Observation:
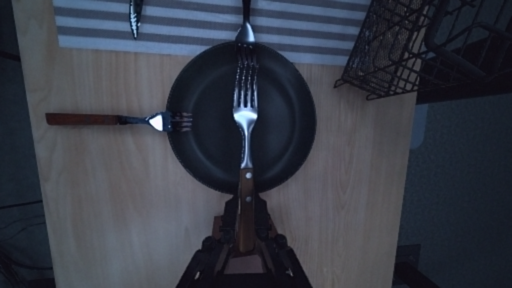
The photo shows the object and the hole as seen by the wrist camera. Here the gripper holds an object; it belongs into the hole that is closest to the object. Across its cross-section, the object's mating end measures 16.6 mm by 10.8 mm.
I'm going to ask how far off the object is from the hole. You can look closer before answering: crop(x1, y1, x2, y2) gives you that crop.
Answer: crop(180, 188, 280, 288)
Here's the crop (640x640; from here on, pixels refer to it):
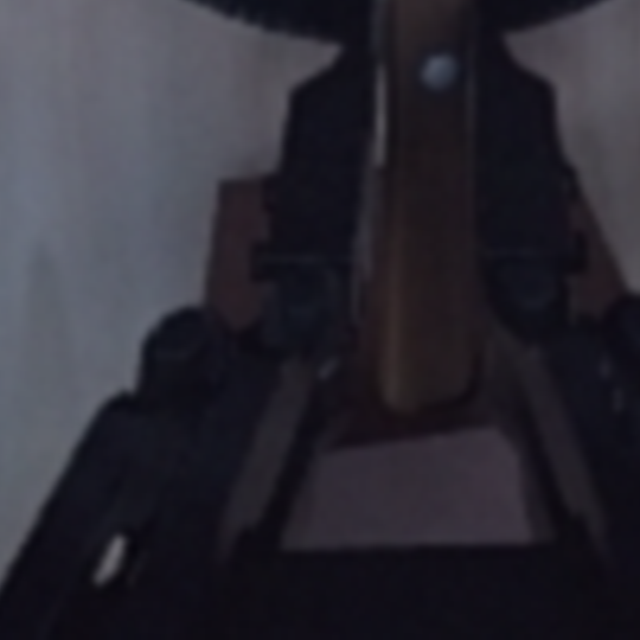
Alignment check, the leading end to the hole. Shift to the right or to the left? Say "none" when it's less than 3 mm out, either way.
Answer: none
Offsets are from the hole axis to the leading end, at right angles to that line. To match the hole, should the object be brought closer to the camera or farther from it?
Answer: Farther
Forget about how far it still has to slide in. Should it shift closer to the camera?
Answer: No
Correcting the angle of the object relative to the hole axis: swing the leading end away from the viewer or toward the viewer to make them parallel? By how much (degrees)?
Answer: 0°
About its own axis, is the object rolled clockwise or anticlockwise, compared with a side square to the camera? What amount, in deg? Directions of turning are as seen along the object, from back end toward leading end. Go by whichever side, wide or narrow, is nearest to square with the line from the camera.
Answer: 13° anticlockwise
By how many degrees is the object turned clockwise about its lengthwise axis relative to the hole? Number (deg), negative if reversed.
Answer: -6
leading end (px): (423, 385)
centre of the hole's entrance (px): (432, 377)
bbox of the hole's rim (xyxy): [380, 346, 485, 411]
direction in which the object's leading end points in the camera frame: [-0.01, 0.99, 0.12]
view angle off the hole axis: 49°
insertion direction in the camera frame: [-0.01, 0.99, 0.11]
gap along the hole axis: 1.2 mm
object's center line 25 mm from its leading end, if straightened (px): (424, 259)
